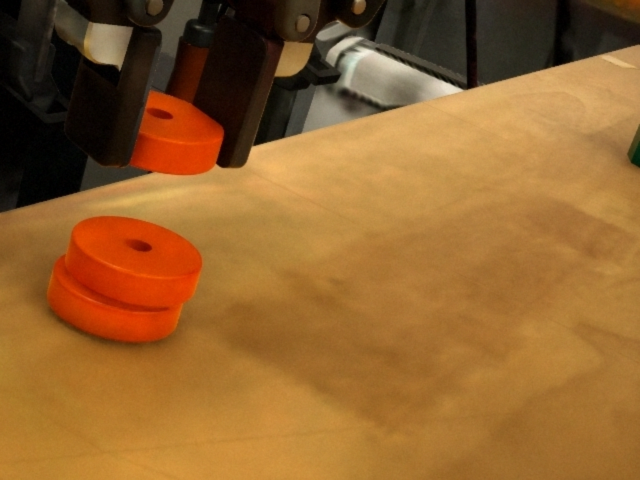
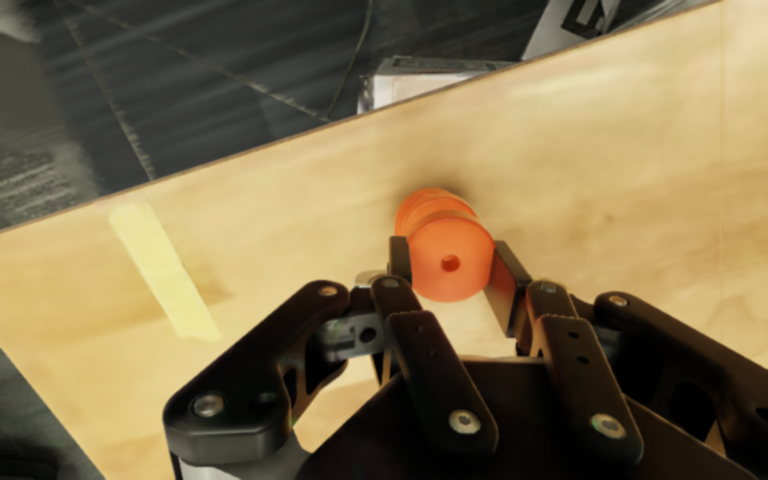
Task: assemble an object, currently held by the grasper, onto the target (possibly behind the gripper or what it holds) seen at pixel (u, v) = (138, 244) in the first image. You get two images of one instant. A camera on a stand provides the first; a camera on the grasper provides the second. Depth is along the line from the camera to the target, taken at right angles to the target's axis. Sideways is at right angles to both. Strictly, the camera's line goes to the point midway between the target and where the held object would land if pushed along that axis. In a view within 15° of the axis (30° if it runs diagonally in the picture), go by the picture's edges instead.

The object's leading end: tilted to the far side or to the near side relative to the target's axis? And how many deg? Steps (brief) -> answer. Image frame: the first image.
Leading end at x=148, y=147
10 mm back along its center line: x=157, y=113
If it were straight, that would be at x=157, y=113
The difference has a component of 0.1 px to the near side
At about 1.15 px/mm, that's 0.1 / 1.15 = 0.1 mm
Its tail end leans asin(0.1 / 10) = 1° that way, so its leading end points to the far side
So: far side, 1°

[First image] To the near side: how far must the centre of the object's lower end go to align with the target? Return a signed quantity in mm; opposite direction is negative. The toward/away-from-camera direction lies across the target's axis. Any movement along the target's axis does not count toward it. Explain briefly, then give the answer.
The first image: leading end at x=148, y=147, target at x=138, y=244
The second image: leading end at x=446, y=251, target at x=441, y=235
Let g be the gap along the axis, d the offset away from the first image's camera, and s the offset to the right in the first image
s ≈ -4.3 mm
In the first image it looks 25.9 mm out along the axis: 0.92 g + 0.4 d = 25.9
In the second image it looks -0.6 mm across the axis (right is positive): 0.89 d + 0.45 s = -0.6
Solving: g = 27.5 mm, d = 1.5 mm
So: +1.5

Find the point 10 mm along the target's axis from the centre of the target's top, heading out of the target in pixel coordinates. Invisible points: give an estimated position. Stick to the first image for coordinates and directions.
x=147, y=212

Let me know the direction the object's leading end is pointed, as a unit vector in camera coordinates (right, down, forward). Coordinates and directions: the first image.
[-0.30, 0.88, 0.37]

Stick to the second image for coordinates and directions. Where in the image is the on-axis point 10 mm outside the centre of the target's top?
x=444, y=243

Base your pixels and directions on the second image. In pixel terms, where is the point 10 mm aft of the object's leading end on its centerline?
x=449, y=262

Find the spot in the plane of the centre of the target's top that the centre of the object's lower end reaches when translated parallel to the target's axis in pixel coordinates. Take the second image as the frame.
x=437, y=227

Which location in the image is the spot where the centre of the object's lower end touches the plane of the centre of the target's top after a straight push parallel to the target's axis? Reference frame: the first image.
x=124, y=238

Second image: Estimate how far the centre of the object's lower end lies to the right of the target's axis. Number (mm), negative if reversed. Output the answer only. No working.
-0.6

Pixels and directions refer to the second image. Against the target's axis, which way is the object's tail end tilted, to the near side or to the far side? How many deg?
far side, 1°
